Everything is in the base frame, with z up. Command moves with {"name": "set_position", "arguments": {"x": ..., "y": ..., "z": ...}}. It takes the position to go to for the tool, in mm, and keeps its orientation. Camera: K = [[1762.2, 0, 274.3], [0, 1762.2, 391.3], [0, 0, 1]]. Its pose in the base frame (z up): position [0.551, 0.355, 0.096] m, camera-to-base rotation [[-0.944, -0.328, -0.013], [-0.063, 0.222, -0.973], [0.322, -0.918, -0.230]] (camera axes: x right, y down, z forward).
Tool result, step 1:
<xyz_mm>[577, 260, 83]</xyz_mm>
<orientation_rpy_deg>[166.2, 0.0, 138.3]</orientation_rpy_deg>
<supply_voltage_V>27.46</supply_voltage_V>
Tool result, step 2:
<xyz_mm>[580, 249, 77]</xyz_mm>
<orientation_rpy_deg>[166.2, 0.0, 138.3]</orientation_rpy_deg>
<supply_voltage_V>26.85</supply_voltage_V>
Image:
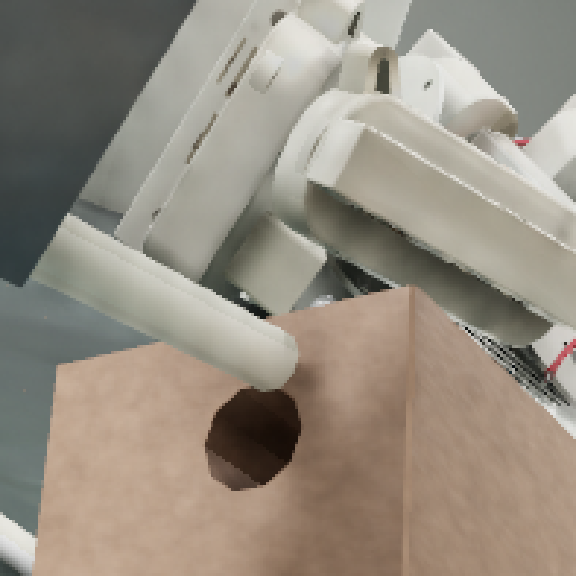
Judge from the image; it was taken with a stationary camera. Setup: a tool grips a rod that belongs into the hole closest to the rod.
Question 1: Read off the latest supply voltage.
26.85 V
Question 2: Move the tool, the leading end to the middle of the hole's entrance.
{"name": "set_position", "arguments": {"x": 579, "y": 249, "z": 70}}
